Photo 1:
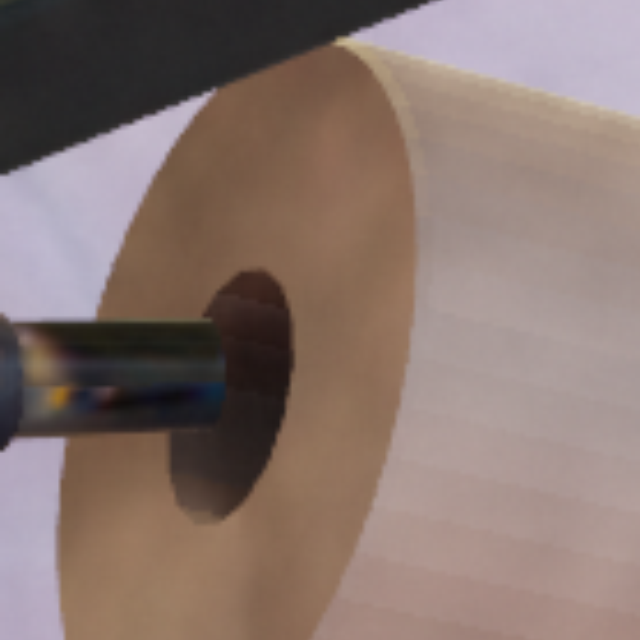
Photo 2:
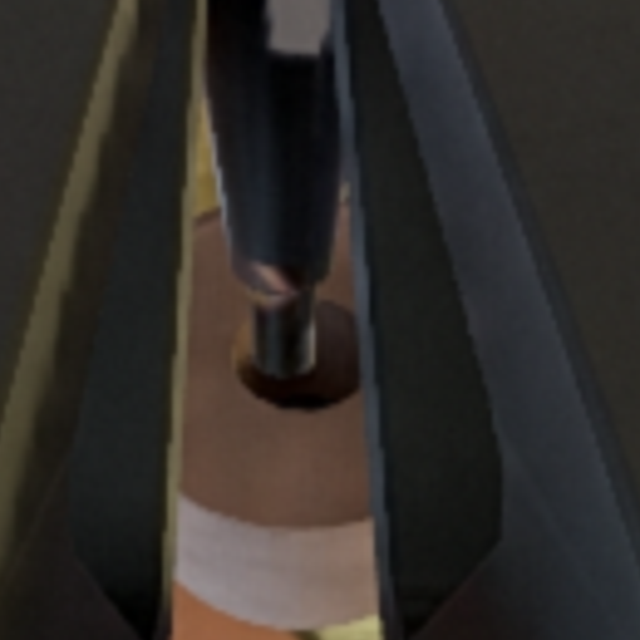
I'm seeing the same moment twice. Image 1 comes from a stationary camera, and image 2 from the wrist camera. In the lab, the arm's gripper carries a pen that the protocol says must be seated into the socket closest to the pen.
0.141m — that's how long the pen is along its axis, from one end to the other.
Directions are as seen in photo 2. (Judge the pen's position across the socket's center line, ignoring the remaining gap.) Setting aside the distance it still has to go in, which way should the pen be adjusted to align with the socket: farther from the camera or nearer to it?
Farther

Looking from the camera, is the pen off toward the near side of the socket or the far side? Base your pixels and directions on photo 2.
Near side

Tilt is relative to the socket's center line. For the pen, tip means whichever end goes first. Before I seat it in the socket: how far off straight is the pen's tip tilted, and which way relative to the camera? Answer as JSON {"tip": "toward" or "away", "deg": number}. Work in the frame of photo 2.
{"tip": "toward", "deg": 16.1}

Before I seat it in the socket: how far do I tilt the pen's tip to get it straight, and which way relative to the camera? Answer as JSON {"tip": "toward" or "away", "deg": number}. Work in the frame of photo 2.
{"tip": "away", "deg": 16.1}
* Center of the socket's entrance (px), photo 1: [230, 396]
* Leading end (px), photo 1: [210, 374]
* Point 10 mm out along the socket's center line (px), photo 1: [49, 354]
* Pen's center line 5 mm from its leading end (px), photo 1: [111, 375]
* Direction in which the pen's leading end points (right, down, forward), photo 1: [0.89, 0.02, 0.45]
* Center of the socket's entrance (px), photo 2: [303, 352]
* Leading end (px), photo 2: [283, 358]
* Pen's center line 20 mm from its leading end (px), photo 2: [281, 184]
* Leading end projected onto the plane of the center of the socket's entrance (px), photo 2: [284, 371]
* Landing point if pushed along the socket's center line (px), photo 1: [256, 385]

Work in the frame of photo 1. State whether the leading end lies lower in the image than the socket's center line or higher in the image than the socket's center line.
Higher

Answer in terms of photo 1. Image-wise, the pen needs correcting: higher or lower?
Lower
